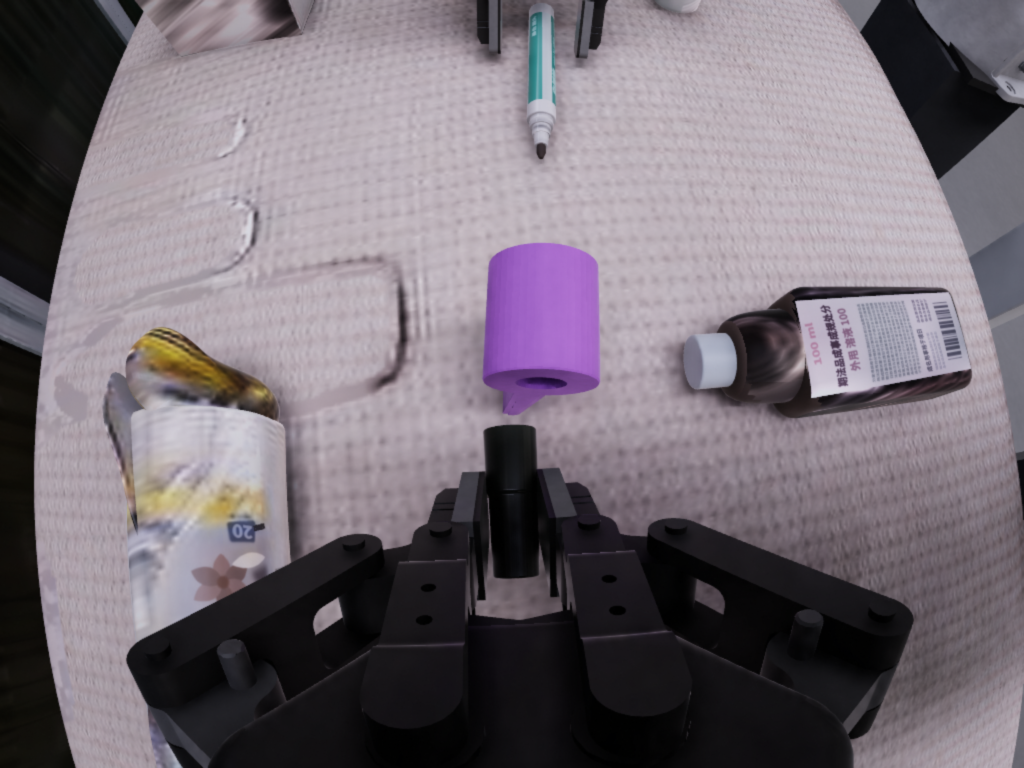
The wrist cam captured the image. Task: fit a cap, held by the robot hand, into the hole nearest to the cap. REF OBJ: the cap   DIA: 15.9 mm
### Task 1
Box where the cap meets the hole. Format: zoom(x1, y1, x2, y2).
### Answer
zoom(340, 260, 700, 620)
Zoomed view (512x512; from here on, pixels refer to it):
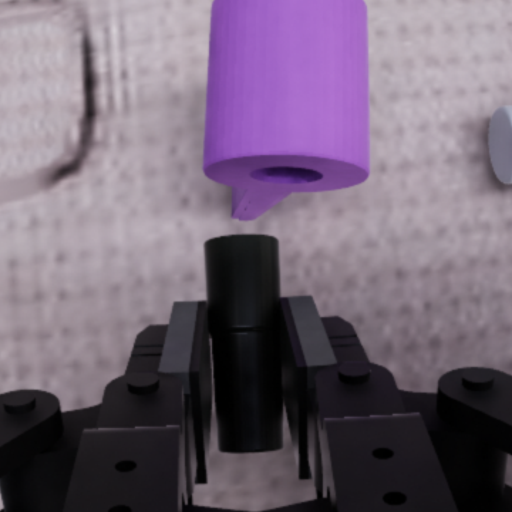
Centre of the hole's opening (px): [286, 175]
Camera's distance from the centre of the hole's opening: 16.8 cm
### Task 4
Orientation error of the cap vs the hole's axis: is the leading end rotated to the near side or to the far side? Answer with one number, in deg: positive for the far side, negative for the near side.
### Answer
3
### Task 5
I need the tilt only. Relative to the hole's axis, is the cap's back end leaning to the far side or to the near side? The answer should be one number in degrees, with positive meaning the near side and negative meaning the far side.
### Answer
3
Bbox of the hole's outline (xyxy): [249, 166, 323, 183]
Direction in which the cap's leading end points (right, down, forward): [-0.05, -0.96, 0.28]
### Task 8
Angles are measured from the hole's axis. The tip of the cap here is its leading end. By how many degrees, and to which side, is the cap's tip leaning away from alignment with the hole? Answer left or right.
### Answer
5 degrees, left
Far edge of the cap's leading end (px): [242, 248]
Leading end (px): [241, 241]
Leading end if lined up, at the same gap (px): [284, 247]
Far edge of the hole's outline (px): [285, 183]
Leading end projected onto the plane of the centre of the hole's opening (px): [243, 166]
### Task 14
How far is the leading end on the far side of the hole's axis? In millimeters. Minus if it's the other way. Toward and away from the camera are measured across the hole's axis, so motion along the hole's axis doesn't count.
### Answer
-7.2
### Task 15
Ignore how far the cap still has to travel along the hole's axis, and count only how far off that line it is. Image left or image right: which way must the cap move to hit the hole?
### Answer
Image right
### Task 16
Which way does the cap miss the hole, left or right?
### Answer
left
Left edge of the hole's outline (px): [249, 174]
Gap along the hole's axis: 16.2 mm
